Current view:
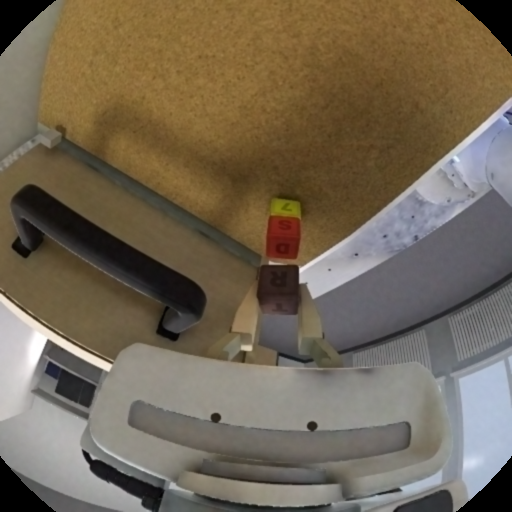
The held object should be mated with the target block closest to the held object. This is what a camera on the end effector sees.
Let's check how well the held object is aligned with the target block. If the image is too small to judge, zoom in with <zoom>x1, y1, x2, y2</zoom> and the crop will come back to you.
<zoom>210, 220, 330, 340</zoom>
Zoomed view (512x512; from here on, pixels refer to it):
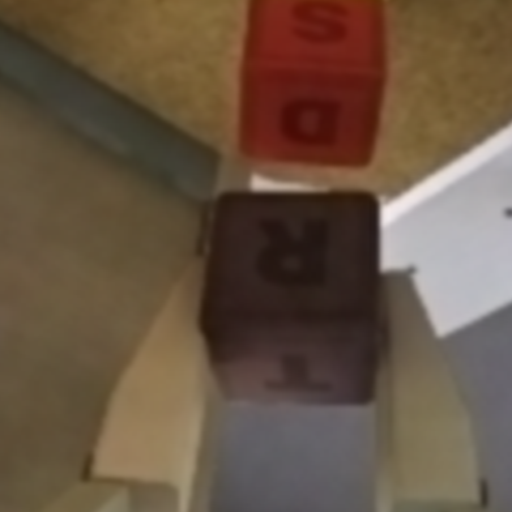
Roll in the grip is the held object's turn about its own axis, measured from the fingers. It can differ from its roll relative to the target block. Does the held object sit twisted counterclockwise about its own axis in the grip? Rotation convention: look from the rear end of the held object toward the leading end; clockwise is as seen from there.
Yes
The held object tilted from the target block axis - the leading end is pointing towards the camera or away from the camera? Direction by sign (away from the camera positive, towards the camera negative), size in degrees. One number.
-2
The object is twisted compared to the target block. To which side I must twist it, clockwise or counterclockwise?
Clockwise
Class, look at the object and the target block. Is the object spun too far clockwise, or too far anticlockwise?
anticlockwise
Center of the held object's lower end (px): (300, 232)
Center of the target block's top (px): (309, 123)
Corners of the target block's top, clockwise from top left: (243, 68), (385, 80), (368, 173), (240, 162)
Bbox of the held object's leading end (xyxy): [215, 184, 377, 273]
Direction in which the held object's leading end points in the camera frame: [0.11, -0.76, 0.64]
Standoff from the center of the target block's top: 32.5 mm
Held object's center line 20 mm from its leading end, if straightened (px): (294, 309)
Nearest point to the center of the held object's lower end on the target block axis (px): (302, 231)
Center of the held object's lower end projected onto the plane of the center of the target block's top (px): (308, 123)
